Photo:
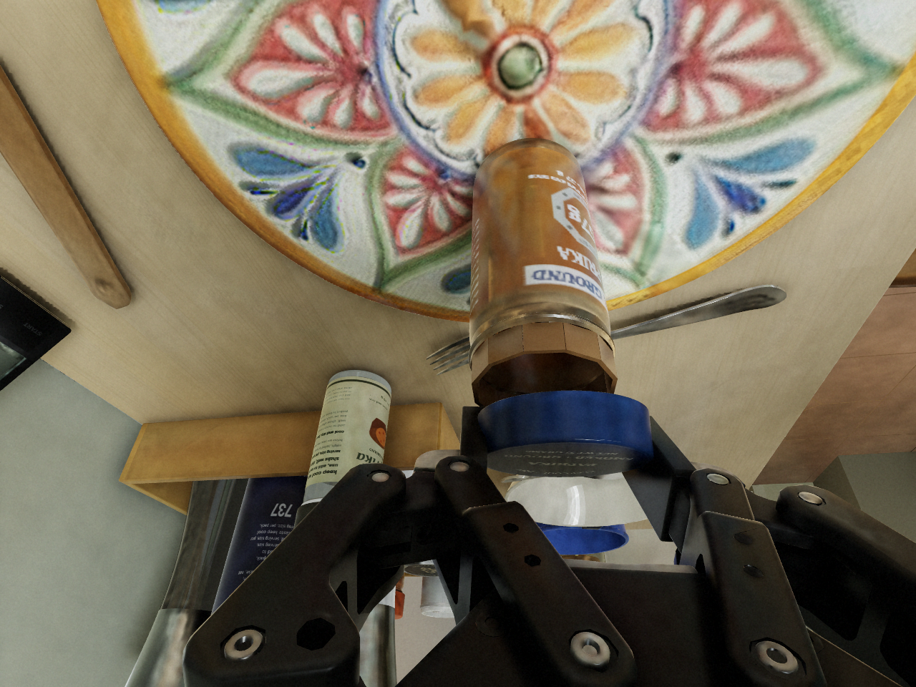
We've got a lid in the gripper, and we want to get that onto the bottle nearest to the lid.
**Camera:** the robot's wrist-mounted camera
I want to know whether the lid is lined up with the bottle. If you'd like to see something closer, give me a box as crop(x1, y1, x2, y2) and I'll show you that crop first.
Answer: crop(380, 220, 690, 530)
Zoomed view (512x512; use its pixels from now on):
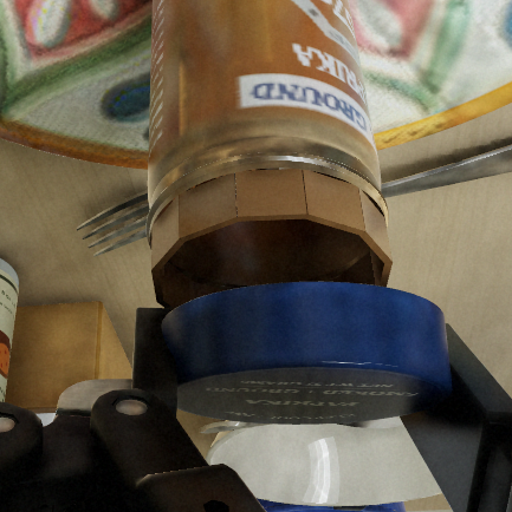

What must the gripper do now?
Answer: Swing the lid's back end 11 deg closer to the camera, pivoting on its leading end. Shift the lid 0.5 cm left and 0.4 cm closer to the camera. Then slide it straight on.
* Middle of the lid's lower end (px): [298, 326]
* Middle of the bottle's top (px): [269, 284]
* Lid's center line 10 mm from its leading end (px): [302, 380]
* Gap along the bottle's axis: 0.7 cm
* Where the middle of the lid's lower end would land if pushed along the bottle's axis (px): [295, 292]
